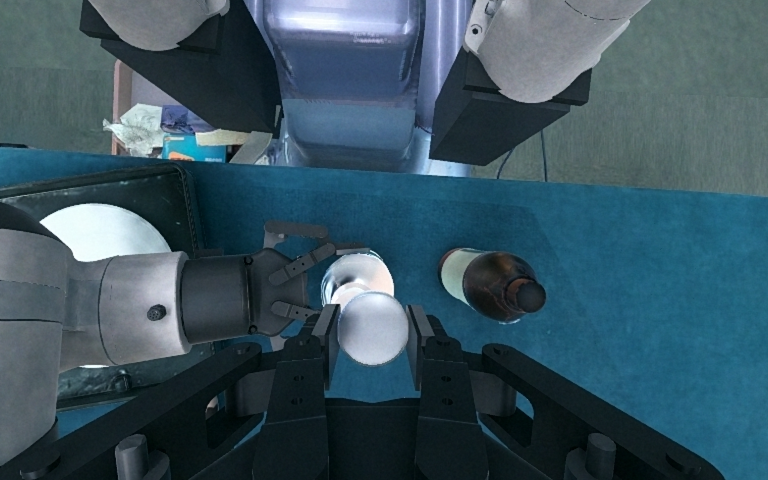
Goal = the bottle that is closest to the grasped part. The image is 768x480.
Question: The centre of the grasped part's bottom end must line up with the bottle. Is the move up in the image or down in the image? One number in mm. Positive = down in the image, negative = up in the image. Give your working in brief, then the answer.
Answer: Leading end at (373, 321), bottle at (352, 311)
Gap along the axis ≈ 43.7 mm
Pushed straight on, it lands at (372, 303)
Its miss has a component of 6.9 px up in the image
Scale that way ≈ 1.56 px/mm
Offset = 6.9 / 1.56 = 4.4 mm
Final answer: 4.4
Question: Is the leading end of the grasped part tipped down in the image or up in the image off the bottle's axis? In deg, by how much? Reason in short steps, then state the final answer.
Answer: Leading end at (373, 321)
10 mm back along its center line: (373, 327)
If it were straight, that would be at (373, 326)
The difference has a component of 0.2 px down in the image
At about 2.12 px/mm, that's 0.2 / 2.12 = 0.1 mm
Its tail end leans asin(0.1 / 10) = 1° that way, so its leading end points up in the image
Final answer: up, 1°
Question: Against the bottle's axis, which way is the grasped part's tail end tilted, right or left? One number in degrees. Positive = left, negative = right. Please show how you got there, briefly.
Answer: Leading end at (373, 321)
10 mm back along its center line: (373, 327)
If it were straight, that would be at (373, 326)
The difference has a component of 0.2 px left
At about 2.12 px/mm, that's 0.2 / 2.12 = 0.1 mm
Its tail end leans asin(0.1 / 10) = 1° that way, so its leading end points right
Final answer: 1
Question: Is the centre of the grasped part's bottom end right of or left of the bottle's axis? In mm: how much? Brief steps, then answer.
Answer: Leading end at (373, 321), bottle at (352, 311)
Gap along the axis ≈ 43.7 mm
Pushed straight on, it lands at (372, 303)
Its miss has a component of 19.8 px right
Scale that way ≈ 1.57 px/mm
Offset = 19.8 / 1.57 = 12.6 mm
Final answer: right, 12.6 mm
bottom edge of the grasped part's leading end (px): (373, 353)
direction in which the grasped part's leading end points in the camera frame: [-0.03, -0.01, 1.00]
